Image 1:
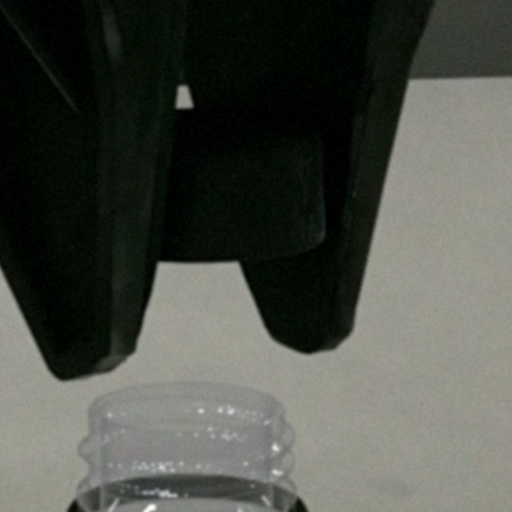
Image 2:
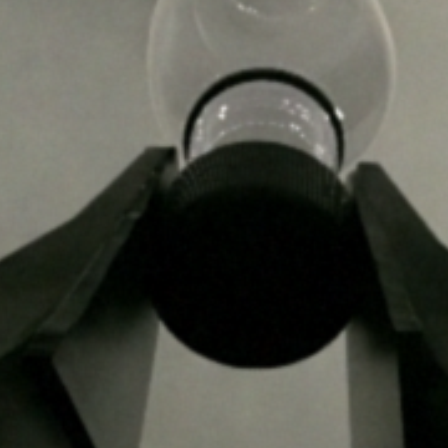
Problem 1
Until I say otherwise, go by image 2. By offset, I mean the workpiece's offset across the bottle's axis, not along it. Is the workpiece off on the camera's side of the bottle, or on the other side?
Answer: the camera's side
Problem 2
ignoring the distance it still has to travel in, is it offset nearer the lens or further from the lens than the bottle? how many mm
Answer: nearer the lens, 4 mm
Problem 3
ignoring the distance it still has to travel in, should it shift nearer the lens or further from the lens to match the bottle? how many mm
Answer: further from the lens, 4 mm
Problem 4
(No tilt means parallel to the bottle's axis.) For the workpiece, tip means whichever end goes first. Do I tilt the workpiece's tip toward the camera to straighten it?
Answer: No.
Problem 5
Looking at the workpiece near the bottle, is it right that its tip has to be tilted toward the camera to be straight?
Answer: No
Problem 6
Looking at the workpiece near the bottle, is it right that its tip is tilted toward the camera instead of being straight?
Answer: Yes
